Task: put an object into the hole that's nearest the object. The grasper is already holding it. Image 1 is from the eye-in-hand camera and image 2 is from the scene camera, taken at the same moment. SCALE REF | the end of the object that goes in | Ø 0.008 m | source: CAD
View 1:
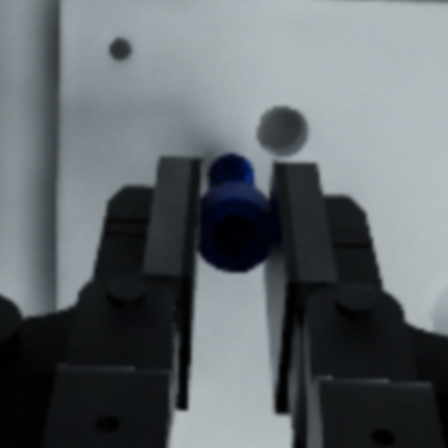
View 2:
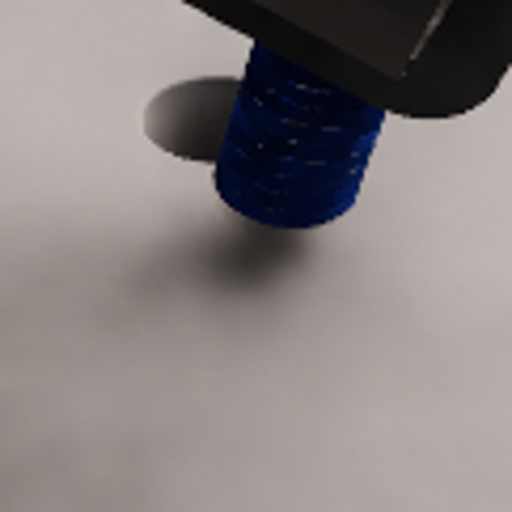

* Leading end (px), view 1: (231, 175)
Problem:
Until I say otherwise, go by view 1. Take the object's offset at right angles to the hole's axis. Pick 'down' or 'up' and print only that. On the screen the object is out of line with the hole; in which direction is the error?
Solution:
down
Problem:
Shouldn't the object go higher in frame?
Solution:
Yes
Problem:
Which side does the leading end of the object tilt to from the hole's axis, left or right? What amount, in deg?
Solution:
Right, 1°
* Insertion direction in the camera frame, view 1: [-0.02, -0.24, 0.97]
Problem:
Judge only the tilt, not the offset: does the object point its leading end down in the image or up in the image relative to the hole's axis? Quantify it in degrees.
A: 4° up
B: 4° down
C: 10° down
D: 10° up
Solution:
D
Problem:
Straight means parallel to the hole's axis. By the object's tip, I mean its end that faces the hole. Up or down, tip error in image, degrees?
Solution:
Up 10°
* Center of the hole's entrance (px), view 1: (282, 131)
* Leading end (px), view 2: (284, 187)
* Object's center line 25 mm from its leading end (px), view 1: (234, 228)
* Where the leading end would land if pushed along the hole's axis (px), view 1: (230, 172)
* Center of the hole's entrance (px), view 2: (220, 117)
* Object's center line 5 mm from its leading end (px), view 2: (305, 123)
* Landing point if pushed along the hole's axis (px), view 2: (281, 231)
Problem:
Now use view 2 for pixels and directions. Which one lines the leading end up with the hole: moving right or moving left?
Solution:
Left
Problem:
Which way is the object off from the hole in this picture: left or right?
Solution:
right
